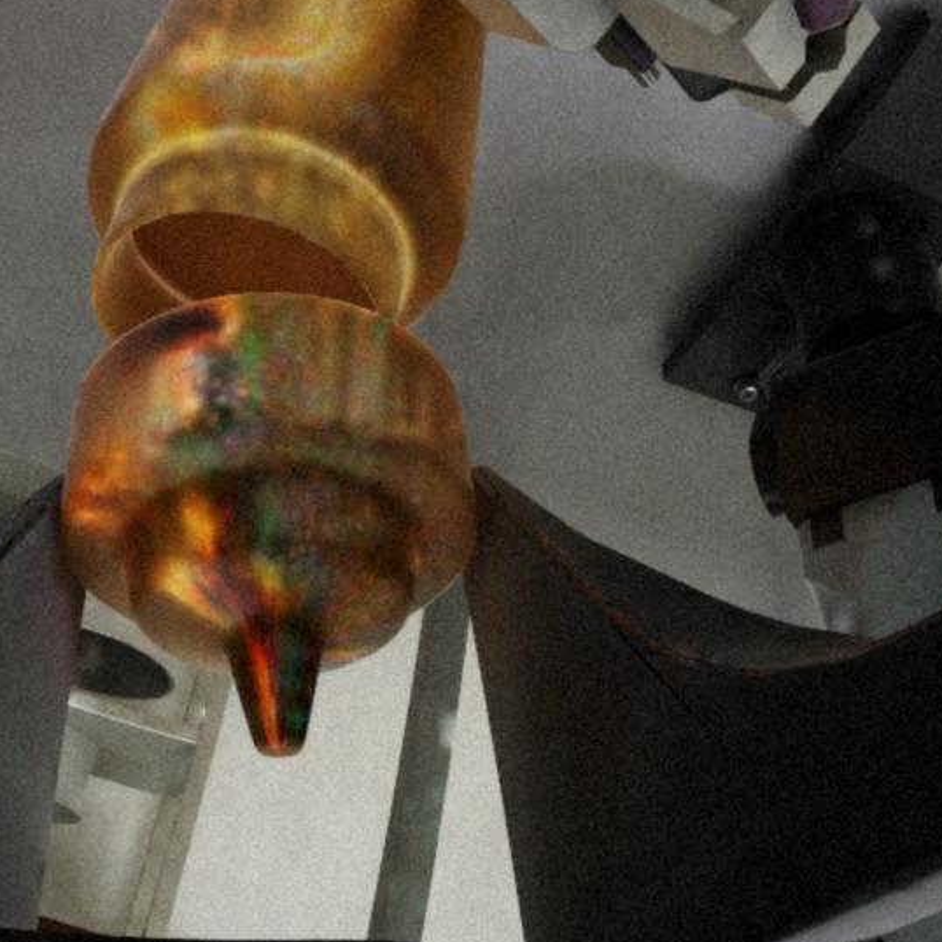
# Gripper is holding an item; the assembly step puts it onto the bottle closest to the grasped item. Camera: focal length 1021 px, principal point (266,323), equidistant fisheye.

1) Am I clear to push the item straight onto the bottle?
No. Swing the item's back end 12° left and 6° away from the camera, pivoting on its leading end. Move the item 9.3 mm left and 4.2 mm away from the camera. Then push it straight on.
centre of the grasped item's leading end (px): (266,434)
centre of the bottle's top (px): (236,325)
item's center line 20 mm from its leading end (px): (269,547)
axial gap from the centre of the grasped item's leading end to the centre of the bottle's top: 22.1 mm
